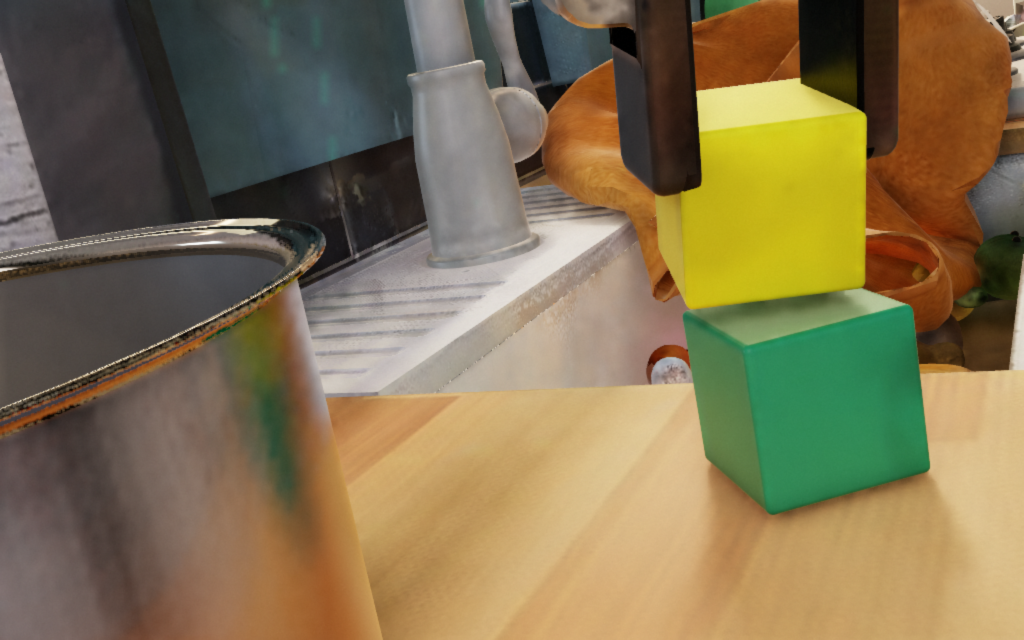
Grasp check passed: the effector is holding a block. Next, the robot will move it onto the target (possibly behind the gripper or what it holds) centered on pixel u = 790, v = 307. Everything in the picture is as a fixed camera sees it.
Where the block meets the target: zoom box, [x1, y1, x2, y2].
[594, 20, 1024, 450]
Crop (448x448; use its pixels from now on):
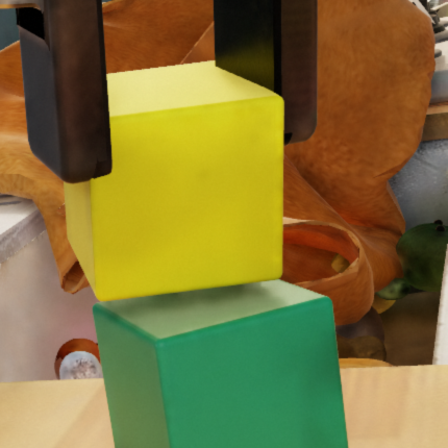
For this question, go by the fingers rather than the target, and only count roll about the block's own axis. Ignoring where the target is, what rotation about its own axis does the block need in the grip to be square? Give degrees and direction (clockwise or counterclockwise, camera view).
8° counterclockwise
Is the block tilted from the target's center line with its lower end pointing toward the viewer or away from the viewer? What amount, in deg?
away, 8 degrees
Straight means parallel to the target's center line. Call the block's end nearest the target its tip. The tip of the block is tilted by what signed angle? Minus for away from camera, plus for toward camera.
-8°
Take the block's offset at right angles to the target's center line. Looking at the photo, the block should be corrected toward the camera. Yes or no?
Yes
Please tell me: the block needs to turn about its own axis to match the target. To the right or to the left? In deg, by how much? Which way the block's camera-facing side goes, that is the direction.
right, 11 degrees
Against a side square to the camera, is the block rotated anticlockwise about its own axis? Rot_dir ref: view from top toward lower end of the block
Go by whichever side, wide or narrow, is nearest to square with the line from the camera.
yes
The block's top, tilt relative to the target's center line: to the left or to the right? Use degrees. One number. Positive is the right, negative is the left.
6
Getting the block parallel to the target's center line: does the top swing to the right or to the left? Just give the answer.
left
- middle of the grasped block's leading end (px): (168, 259)
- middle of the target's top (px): (204, 299)
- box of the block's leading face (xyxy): [66, 220, 284, 304]
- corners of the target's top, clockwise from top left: (90, 302), (244, 264), (333, 296), (156, 341)
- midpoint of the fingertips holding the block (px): (170, 152)
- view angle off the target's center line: 74 degrees
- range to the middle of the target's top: 19.6 cm
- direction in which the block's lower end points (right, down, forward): [0.12, 0.91, 0.40]
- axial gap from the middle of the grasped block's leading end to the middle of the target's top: 6.1 mm
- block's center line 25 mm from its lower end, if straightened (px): (146, 111)
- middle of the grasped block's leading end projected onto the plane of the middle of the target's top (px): (173, 294)
